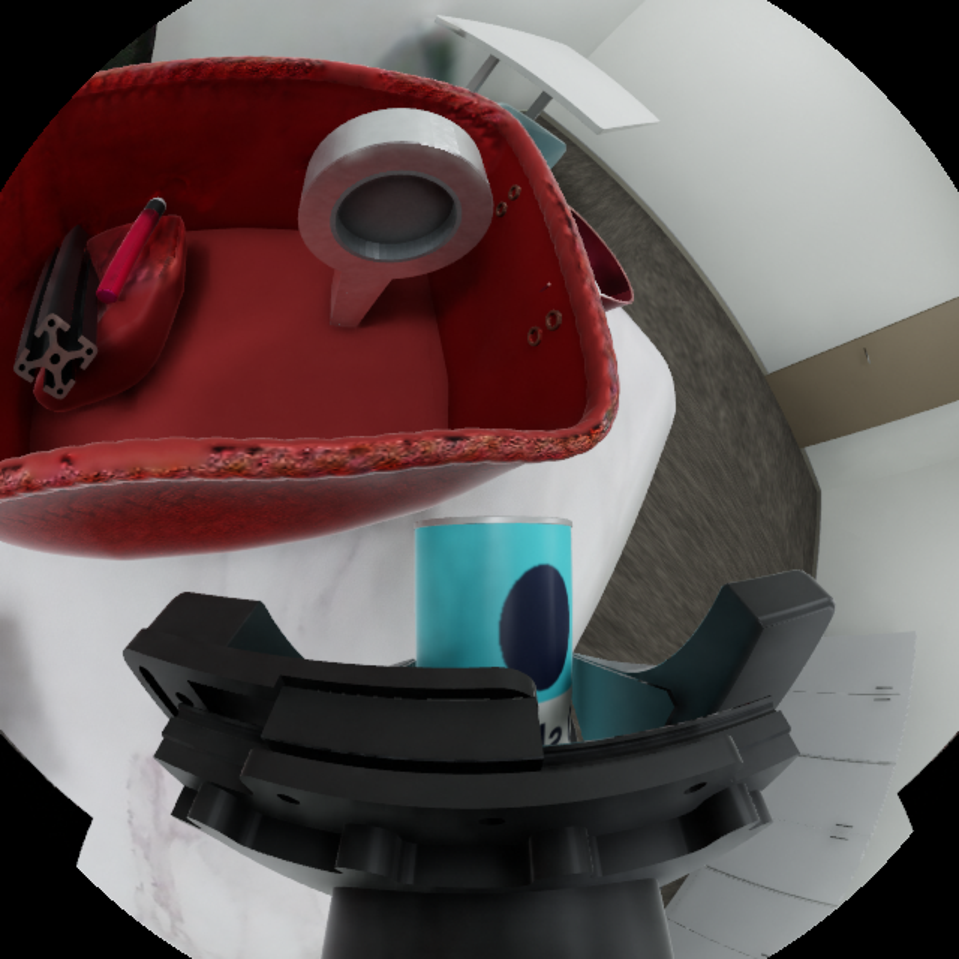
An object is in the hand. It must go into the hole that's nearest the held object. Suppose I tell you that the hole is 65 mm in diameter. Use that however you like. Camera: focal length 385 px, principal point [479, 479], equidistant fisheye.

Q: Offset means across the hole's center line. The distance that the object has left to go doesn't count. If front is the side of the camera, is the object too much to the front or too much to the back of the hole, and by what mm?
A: Too much to the back, 5 mm.
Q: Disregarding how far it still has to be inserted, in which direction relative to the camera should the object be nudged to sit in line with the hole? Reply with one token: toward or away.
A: toward
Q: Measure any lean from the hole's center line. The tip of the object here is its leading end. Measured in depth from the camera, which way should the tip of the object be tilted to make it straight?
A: Toward the camera
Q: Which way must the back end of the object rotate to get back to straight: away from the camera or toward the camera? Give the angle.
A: Away from the camera, 3°
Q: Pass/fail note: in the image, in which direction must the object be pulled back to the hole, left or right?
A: Left
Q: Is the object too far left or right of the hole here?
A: right
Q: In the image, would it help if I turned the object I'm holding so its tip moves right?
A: No
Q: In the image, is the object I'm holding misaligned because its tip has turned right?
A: Yes
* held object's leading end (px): [493, 524]
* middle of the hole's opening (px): [396, 221]
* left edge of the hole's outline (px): [336, 232]
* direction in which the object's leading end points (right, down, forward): [-0.01, -0.98, 0.20]
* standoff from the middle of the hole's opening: 161 mm
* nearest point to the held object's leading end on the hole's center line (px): [426, 533]
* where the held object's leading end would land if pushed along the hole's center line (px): [445, 221]
